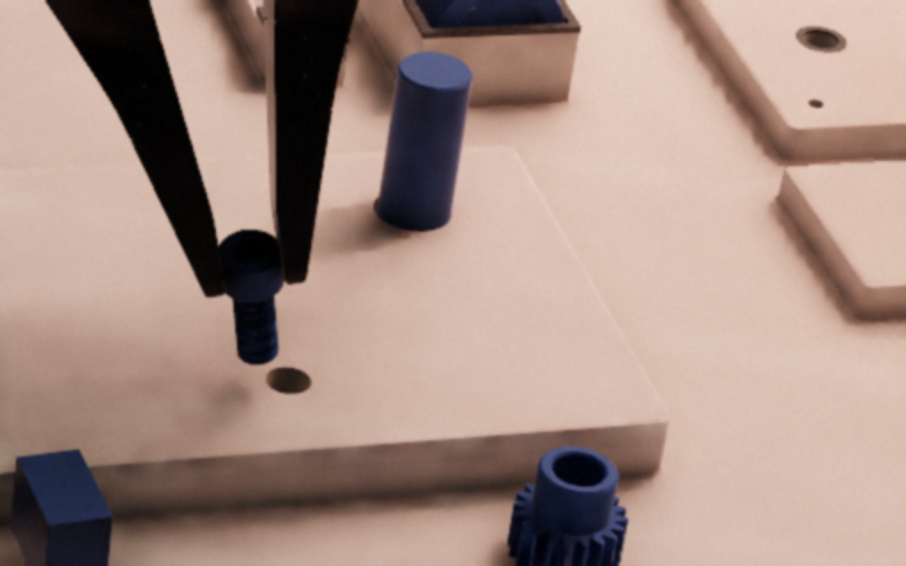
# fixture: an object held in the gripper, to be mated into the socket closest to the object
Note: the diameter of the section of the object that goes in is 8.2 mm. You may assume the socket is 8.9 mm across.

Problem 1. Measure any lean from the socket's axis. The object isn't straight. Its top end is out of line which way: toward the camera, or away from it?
toward
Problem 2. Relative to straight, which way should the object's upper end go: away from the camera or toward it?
Its upper end should go away from the camera.
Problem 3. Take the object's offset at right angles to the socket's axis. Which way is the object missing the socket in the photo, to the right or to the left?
It's missing it to the left.
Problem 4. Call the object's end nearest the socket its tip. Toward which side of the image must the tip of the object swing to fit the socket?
Left
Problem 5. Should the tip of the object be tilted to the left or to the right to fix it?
The tip should be tilted to the left.
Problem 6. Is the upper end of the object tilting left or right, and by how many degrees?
Left, 7.7 degrees
